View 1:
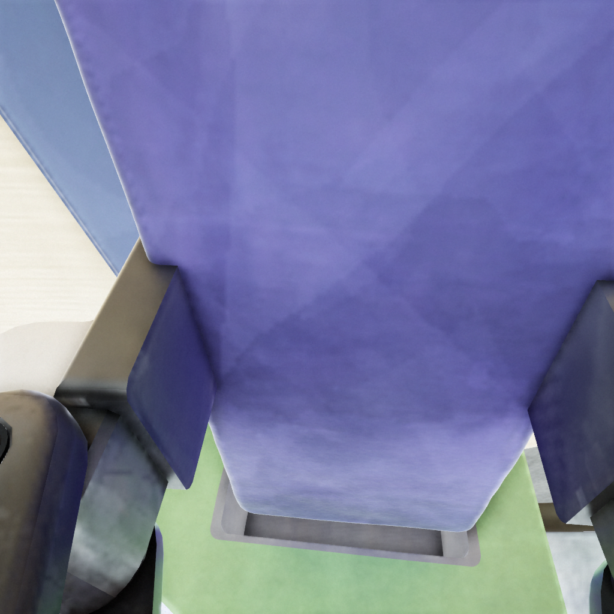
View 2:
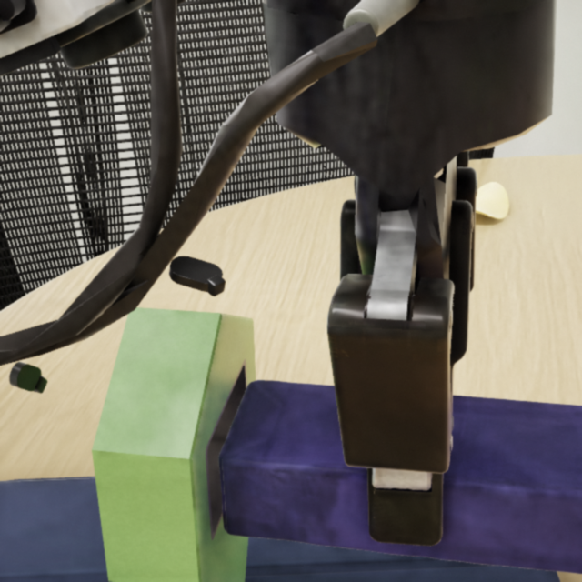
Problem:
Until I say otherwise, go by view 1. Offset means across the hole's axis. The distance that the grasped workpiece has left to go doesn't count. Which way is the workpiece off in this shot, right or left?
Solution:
It's off to the right.

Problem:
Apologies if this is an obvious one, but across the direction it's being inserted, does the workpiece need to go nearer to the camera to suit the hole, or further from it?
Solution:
nearer

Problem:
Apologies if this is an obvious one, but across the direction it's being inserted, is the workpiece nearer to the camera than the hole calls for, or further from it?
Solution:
further

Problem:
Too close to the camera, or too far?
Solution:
Too far.
